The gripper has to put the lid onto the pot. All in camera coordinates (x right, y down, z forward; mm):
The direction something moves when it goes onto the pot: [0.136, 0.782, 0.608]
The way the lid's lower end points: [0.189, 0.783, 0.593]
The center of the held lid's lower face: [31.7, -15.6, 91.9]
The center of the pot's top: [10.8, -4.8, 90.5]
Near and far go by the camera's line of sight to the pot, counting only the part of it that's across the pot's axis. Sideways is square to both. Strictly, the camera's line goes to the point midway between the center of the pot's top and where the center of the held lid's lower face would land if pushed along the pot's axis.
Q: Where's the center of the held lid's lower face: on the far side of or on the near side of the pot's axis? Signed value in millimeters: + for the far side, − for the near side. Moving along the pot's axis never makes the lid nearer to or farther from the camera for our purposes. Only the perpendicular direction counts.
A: 11.6
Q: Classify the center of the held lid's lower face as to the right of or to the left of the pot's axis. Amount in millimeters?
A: 20.0 mm right
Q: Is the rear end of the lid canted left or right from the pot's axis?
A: Left
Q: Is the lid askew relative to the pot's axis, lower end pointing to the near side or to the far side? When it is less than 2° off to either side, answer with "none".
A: none
